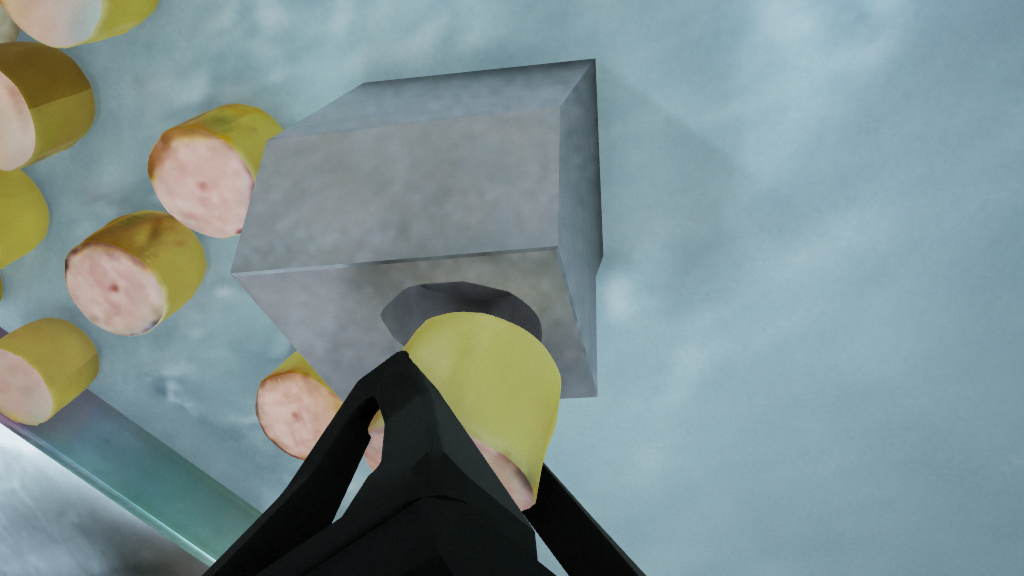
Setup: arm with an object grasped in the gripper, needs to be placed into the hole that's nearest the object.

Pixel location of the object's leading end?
(489, 355)

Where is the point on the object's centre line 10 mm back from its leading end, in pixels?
(476, 390)

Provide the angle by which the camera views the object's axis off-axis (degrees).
55°

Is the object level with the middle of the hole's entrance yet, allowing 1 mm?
No

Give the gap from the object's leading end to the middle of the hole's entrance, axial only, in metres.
0.010 m

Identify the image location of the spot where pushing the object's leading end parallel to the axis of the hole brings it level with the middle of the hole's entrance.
(491, 317)

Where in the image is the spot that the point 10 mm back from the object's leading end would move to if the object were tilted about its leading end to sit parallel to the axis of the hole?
(486, 395)

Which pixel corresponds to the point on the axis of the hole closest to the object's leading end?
(461, 363)

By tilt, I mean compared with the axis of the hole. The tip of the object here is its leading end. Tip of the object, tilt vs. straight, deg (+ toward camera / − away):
-8°

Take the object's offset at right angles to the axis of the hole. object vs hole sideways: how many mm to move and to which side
6 mm, left

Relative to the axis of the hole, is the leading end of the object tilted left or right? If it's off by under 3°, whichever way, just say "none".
Right

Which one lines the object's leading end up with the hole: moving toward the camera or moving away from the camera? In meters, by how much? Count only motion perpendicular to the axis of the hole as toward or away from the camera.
Away, 0.005 m

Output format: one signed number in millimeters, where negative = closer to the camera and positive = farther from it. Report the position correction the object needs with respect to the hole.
5
